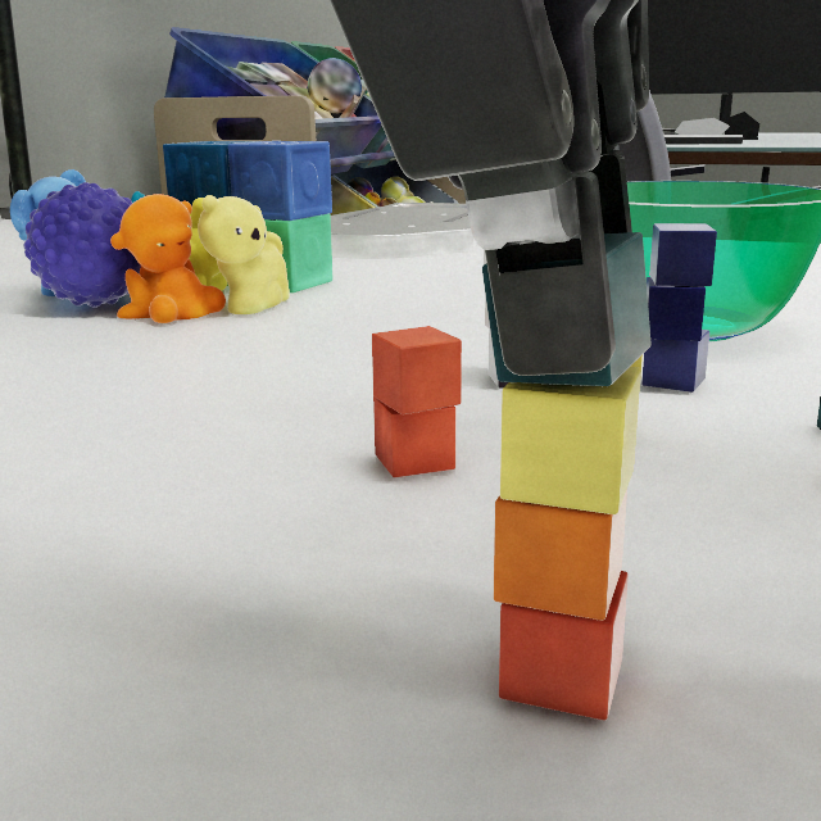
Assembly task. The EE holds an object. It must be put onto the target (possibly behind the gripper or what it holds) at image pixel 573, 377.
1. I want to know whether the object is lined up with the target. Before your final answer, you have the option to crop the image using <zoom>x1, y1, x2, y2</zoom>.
<zoom>440, 180, 730, 470</zoom>
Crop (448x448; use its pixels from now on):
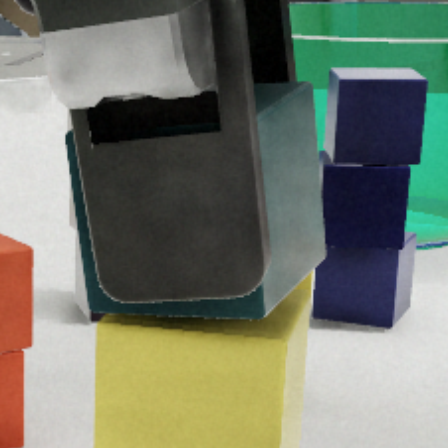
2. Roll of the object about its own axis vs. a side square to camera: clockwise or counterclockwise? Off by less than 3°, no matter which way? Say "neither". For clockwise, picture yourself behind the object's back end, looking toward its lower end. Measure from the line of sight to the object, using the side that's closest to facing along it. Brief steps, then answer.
Across its lower end, its midline runs from (126, 283) to (297, 288)
Square to the camera, that would run from (117, 296) to (302, 275)
So it's rolled about 25° clockwise
=> Clockwise
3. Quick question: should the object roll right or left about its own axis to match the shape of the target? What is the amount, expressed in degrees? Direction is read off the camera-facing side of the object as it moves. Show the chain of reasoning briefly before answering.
Across its lower end, its midline runs from (126, 283) to (297, 288)
Matched to the target, that would run from (120, 290) to (302, 282)
So it's rolled about 12° left
=> 12° right
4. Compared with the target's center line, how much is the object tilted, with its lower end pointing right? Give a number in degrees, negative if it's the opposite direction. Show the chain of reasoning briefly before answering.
Lower end at (209, 286)
20 mm back along its center line: (194, 146)
If it were straight, that would be at (215, 143)
The difference has a component of 21.5 px left
At about 7.53 px/mm, that's 21.5 / 7.53 = 2.9 mm
Its back end leans asin(2.9 / 20) = 8° that way, so its lower end points right
=> 8
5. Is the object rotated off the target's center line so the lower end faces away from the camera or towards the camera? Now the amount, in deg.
3° away
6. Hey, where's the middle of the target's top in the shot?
(206, 305)
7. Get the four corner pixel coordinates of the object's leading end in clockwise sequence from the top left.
(86, 314), (163, 256), (328, 258), (263, 322)
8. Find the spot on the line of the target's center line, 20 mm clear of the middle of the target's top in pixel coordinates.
(213, 163)
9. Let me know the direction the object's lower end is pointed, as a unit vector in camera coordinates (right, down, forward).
[0.16, 0.93, 0.34]
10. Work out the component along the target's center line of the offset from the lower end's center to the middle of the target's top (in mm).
2.7
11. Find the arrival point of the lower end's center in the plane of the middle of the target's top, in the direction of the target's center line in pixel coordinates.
(208, 305)
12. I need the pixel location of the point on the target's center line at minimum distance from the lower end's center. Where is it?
(207, 286)
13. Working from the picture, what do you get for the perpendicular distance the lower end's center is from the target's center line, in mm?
0.2
